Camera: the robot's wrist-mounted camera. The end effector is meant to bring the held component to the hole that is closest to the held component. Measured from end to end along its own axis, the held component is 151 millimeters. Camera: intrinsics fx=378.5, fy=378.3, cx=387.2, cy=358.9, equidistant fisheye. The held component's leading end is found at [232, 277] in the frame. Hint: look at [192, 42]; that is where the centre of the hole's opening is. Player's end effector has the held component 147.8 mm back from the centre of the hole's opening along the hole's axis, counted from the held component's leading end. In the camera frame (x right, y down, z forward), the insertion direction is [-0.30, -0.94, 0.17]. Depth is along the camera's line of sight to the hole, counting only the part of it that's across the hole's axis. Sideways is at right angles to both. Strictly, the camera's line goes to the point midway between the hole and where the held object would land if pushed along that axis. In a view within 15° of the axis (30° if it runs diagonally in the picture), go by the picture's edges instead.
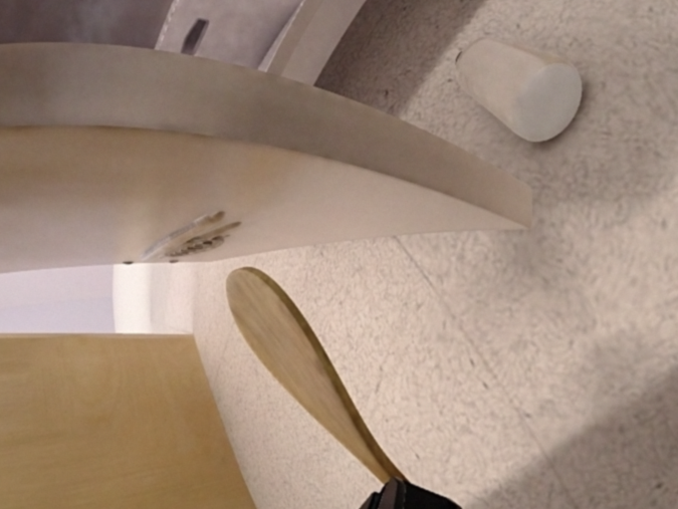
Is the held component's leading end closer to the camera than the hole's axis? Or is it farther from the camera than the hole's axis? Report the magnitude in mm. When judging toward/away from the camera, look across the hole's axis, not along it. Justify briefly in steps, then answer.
Leading end at [232, 277], hole at [192, 42]
Gap along the axis ≈ 147.8 mm
Pushed straight in, it lands at [210, 58]
Its miss has a component of 18.8 px farther from the camera
Scale that way ≈ 1.44 px/mm
Offset = 18.8 / 1.44 = 13.1 mm
Answer: farther, 13.1 mm
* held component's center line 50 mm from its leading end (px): [318, 386]
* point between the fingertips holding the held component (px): [404, 499]
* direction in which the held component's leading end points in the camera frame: [-0.65, -0.75, 0.11]
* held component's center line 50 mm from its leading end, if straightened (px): [263, 416]
